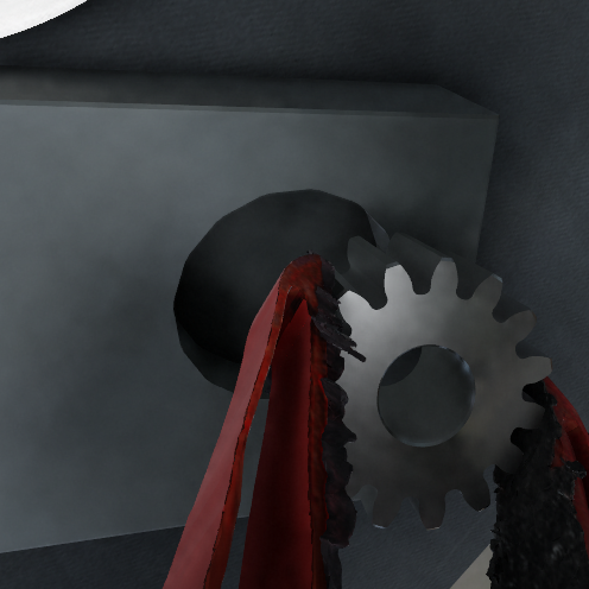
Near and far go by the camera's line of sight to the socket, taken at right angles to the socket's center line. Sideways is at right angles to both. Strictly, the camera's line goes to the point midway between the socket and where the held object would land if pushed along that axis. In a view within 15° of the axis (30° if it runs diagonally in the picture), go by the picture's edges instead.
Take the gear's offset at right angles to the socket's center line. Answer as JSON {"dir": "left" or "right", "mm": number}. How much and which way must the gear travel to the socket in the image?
{"dir": "left", "mm": 9.9}
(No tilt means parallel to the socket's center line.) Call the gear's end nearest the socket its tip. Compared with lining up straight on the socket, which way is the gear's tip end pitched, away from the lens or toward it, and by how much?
Away from the lens, 15°
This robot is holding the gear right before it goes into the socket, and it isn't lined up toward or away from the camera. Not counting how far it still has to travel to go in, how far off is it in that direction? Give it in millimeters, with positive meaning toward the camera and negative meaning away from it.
-12.9 mm
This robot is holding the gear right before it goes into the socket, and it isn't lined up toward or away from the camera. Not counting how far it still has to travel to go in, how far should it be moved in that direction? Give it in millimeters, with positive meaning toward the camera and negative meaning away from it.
+12.9 mm
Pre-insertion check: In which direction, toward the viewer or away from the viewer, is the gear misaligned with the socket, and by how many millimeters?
Away from the viewer, 12.9 mm
